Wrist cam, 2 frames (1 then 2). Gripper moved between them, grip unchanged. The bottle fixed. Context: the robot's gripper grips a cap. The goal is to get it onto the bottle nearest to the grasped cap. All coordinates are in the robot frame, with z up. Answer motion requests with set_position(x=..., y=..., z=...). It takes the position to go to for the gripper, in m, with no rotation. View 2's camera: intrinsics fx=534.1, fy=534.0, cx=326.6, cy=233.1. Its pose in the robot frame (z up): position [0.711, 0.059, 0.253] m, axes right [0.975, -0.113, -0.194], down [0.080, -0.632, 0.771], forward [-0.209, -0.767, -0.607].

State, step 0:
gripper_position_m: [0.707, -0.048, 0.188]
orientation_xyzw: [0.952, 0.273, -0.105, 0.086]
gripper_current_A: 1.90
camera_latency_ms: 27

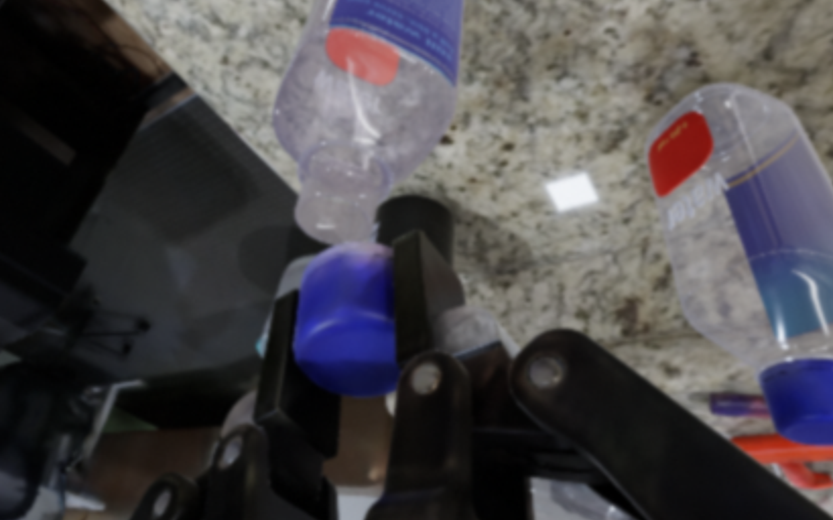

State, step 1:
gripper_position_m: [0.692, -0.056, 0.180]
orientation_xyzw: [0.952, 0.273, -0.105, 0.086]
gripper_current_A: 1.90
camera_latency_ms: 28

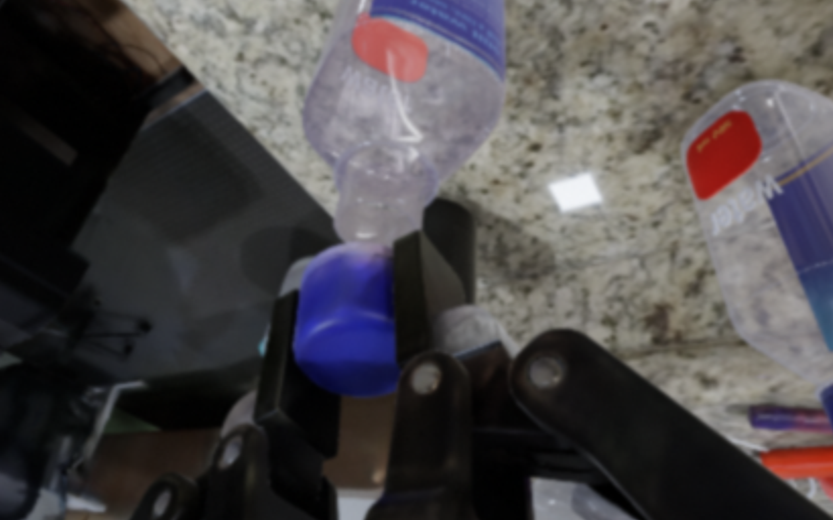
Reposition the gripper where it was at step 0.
set_position(x=0.707, y=-0.048, z=0.188)

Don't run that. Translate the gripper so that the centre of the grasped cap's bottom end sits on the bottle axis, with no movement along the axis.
set_position(x=0.692, y=-0.060, z=0.180)

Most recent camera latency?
28 ms
